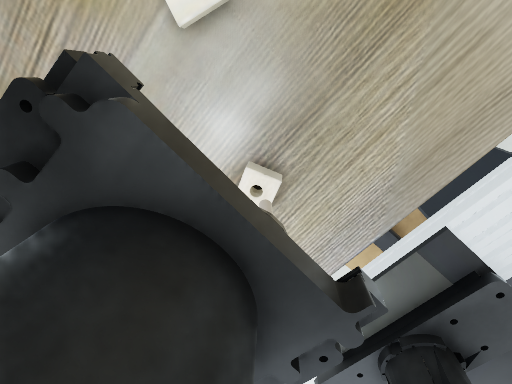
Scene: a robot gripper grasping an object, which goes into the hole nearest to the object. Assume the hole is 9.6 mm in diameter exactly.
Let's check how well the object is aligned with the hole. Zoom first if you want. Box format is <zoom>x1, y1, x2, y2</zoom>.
<zoom>210, 150, 310, 250</zoom>
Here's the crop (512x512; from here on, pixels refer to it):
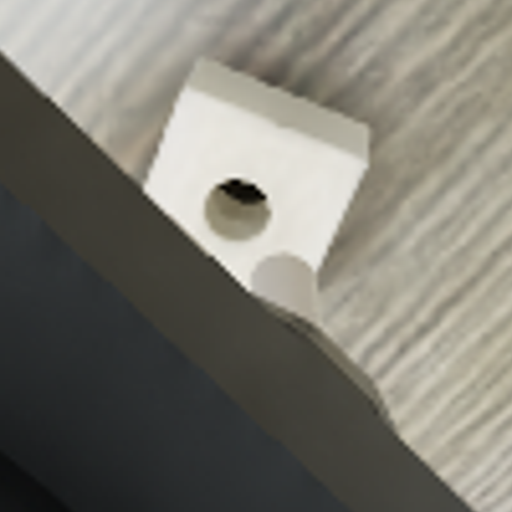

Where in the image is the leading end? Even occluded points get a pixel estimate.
(283,280)

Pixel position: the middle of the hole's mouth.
(236,211)

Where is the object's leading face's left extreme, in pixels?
(250,273)

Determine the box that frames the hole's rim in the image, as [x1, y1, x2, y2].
[204, 180, 269, 241]

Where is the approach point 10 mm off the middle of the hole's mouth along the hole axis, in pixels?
(228,239)

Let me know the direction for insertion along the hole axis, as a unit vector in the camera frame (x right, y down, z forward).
[0.12, -0.39, 0.91]

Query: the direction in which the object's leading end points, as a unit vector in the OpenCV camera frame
[0.01, -0.44, 0.90]

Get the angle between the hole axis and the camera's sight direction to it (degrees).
24°

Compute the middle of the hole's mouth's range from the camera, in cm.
21.5 cm

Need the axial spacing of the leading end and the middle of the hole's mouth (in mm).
23.9 mm

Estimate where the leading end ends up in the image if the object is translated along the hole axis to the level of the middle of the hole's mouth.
(297,210)

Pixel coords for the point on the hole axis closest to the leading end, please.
(215,281)

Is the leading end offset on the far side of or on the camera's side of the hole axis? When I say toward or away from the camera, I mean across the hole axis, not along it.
camera's side

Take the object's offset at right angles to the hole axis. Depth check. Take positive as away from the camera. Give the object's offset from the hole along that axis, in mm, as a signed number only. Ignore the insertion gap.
-2.6

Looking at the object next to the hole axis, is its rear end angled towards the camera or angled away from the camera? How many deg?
Hard to tell from this view: somewhere between 21° towards and 11° away. A closer look or another angle would help.

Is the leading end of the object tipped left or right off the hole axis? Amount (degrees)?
Can't tell exactly from this view: probably between 16° left and 13° right. A closer look or another angle would help.
